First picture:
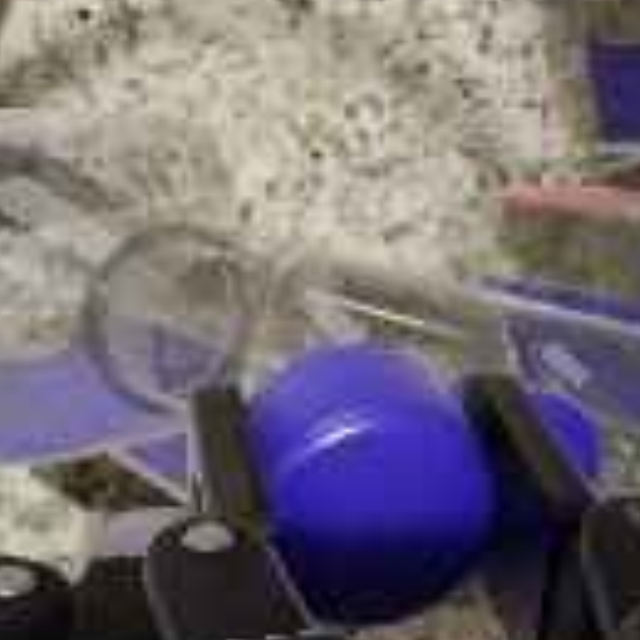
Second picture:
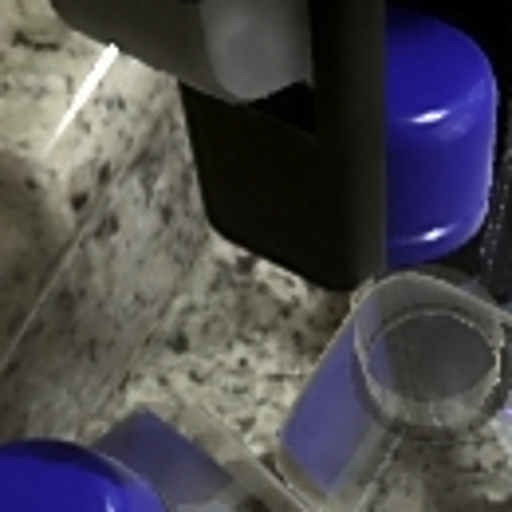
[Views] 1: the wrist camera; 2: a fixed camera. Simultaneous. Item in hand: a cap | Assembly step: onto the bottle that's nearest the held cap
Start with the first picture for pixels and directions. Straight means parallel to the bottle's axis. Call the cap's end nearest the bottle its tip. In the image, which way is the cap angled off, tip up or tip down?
Tip up
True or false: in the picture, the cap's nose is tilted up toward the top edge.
True
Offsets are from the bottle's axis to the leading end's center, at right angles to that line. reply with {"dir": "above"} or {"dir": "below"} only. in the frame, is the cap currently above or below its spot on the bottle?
{"dir": "below"}
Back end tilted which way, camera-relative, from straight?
Toward the camera.
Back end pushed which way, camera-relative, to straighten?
Away from the camera.
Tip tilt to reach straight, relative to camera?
14.7° toward the camera.
